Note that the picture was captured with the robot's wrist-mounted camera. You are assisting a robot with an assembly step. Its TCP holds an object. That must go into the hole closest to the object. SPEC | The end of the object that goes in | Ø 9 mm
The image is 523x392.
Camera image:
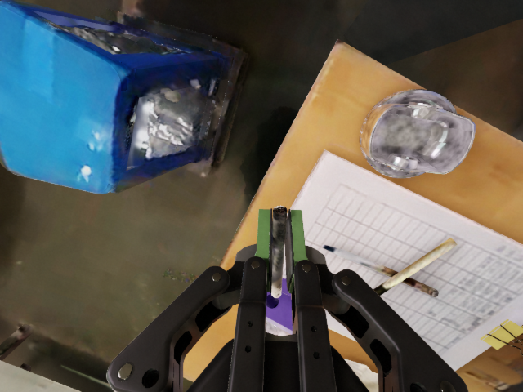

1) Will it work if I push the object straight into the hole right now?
Not yet. Swing the object's rear end 12 degrees left and 14 degrees down in the image, pivoting on its leading end. Shift the object 6.5 mm left and 3.3 mm down in the image. Then guide it straight in.

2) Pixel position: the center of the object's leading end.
(276, 293)

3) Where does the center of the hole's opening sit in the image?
(271, 301)

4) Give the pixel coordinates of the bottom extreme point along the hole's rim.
(272, 308)

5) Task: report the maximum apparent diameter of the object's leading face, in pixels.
10 px

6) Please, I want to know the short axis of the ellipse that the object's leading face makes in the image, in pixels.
9 px

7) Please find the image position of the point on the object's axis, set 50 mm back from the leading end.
(277, 259)

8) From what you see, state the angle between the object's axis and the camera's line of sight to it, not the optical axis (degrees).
29 degrees

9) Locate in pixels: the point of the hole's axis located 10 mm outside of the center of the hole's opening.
(269, 298)

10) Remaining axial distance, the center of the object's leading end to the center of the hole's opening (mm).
Hard to tell from this far: roughly 5 to 31 mm. A closer look would settle it.

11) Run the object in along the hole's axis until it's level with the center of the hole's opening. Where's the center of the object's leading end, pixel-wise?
(278, 296)

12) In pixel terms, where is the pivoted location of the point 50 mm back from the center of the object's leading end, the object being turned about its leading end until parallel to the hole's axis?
(263, 274)
